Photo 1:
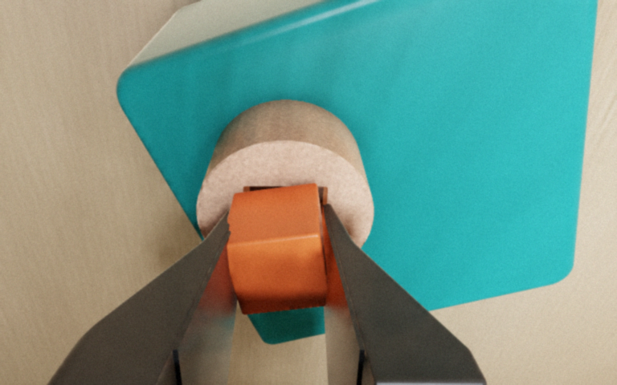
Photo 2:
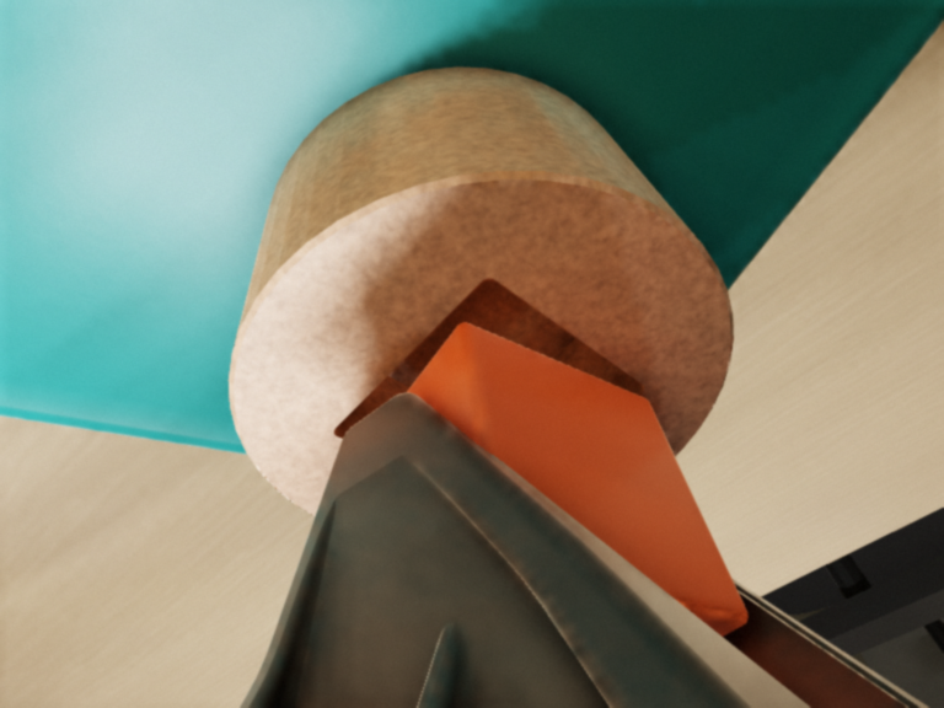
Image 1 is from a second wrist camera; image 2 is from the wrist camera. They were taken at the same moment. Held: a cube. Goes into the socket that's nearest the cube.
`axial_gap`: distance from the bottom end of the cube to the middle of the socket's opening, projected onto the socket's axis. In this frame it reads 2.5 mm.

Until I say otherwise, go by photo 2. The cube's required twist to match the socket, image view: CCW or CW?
CW

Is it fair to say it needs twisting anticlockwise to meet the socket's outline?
No

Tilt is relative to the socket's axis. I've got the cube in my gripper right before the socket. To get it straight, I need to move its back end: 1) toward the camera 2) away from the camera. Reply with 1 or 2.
1

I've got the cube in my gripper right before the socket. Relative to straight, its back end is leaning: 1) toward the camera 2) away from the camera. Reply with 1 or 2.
2

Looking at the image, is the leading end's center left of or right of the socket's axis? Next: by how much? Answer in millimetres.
left, 0.4 mm

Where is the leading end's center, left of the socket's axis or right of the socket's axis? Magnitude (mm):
left, 0.4 mm

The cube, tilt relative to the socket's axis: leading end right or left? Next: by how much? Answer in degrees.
right, 1°

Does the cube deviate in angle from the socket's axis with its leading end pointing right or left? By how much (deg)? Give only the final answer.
right, 1°

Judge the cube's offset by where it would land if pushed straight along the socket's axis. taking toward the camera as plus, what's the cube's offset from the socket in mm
-2.0 mm
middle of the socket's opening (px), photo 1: (285, 220)
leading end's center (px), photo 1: (282, 221)
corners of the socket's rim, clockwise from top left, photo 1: (242, 186), (328, 186), (324, 250), (247, 250)
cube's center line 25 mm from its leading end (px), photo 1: (279, 268)
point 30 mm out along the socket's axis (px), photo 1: (284, 279)
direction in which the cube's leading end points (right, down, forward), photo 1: [-0.01, -0.53, 0.85]
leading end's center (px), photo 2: (494, 434)
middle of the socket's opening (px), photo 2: (491, 410)
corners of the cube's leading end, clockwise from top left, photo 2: (460, 315), (650, 396), (517, 516), (342, 470)
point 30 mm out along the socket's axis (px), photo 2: (543, 634)
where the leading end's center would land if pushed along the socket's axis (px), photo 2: (490, 420)
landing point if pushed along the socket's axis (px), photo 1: (282, 217)
